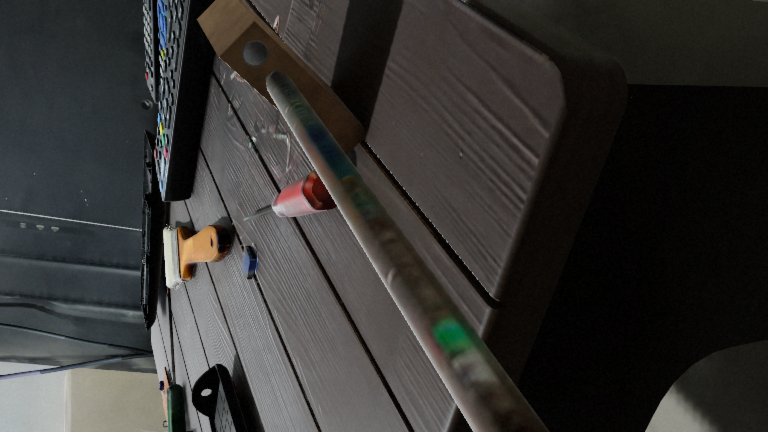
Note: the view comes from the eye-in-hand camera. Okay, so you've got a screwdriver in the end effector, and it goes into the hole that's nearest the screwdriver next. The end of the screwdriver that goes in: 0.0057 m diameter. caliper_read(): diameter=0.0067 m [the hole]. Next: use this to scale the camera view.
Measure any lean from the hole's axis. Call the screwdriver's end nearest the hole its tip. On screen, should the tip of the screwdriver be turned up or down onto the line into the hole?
up

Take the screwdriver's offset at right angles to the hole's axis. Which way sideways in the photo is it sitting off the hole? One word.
left

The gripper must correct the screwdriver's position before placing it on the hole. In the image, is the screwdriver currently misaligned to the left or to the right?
To the left

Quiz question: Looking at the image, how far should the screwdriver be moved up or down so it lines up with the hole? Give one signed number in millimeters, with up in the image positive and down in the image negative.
-8.4 mm

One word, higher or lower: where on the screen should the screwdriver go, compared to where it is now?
lower

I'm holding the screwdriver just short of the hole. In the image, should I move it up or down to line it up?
down

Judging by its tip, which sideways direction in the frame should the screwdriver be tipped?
Left

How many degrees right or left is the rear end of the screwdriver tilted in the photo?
4° left.

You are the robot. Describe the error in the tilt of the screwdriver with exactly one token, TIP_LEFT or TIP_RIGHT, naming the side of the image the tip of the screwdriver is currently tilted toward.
TIP_RIGHT
